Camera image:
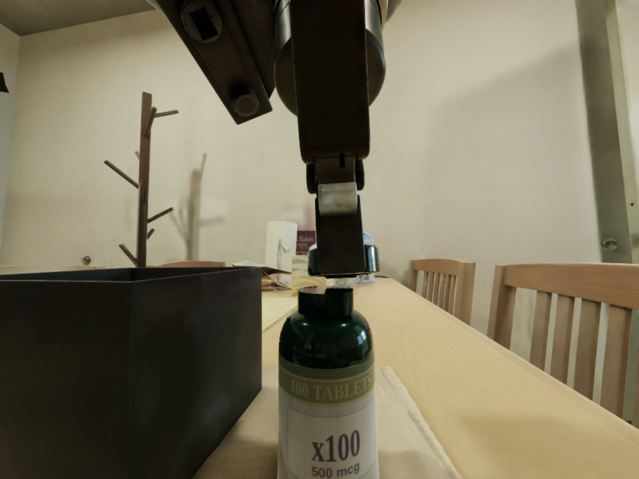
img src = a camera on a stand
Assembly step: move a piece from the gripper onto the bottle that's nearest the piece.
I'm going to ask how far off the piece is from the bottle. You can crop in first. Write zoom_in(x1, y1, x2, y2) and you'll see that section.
zoom_in(260, 200, 420, 360)
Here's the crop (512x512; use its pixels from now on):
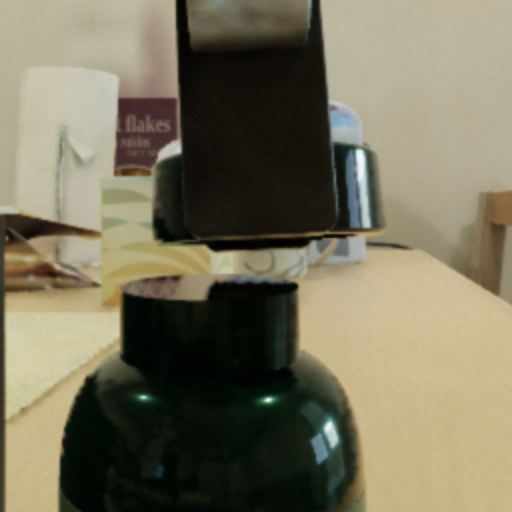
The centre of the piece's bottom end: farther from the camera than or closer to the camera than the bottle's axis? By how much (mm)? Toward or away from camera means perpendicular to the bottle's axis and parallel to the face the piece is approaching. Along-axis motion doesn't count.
Unclear from this view: somewhere between 4.0 mm closer and 6.0 mm farther. A closer look or another angle would help.
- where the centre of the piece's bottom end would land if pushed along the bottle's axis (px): (269, 284)
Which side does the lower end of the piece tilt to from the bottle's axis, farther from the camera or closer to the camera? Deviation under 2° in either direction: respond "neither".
closer
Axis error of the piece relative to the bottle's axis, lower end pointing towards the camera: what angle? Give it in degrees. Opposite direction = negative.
7
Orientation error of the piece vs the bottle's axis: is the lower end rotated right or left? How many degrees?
right, 2°
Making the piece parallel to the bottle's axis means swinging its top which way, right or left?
right
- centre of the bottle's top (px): (208, 285)
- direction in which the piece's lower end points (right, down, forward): [0.04, 0.98, -0.19]
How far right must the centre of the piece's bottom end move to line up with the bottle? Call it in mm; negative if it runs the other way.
-10.3
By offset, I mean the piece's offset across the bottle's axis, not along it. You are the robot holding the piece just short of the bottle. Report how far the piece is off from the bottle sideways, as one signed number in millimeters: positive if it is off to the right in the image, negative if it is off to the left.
+10.3 mm
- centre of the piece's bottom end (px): (268, 239)
